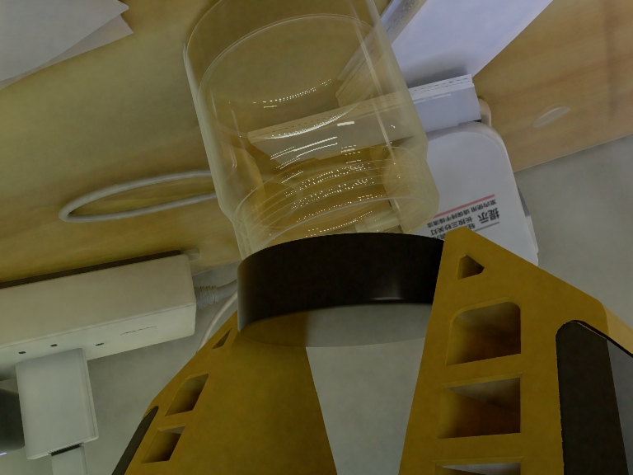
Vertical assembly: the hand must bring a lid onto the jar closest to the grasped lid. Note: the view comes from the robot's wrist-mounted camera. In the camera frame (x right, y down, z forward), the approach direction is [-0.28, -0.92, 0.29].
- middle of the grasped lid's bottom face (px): (351, 266)
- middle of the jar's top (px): (343, 239)
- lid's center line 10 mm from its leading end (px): (355, 312)
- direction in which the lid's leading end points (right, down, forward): [-0.06, -0.94, 0.34]
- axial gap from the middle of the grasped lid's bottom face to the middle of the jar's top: 6.5 mm
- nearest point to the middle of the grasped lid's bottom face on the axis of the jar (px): (352, 266)
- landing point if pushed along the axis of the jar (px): (343, 239)

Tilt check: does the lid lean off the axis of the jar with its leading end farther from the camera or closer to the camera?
farther

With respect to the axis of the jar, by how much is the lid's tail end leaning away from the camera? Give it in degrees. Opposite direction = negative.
-3.8
